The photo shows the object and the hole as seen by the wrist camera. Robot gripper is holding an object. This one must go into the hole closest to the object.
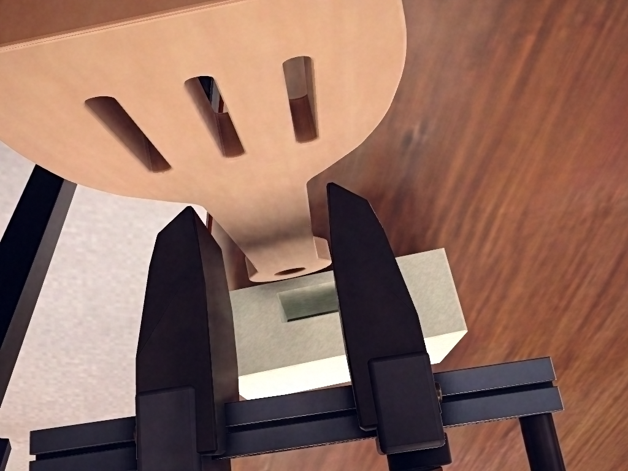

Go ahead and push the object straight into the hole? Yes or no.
No. Tilt the object's back end 9° away from the viewer, pivoting on its leading end. Shift the object 7.3 mm to the right and 11.0 mm toward the viewer. Then slide it straight in.
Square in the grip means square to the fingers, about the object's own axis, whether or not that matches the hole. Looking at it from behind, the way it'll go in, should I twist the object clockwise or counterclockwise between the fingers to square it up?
clockwise
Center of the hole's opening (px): (321,299)
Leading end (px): (291,266)
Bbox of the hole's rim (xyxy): [275, 275, 368, 323]
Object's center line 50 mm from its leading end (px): (277,235)
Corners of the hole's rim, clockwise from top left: (275,292), (361,275), (368,305), (281,323)
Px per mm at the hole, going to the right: 3.1
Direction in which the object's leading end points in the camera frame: [0.03, 0.20, 0.98]
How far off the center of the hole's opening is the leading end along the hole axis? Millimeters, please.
Can't tell exactly when looking along the axis: probably 0 to 13 mm. A side view would help.
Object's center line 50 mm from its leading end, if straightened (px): (274,205)
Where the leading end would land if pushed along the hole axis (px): (292,272)
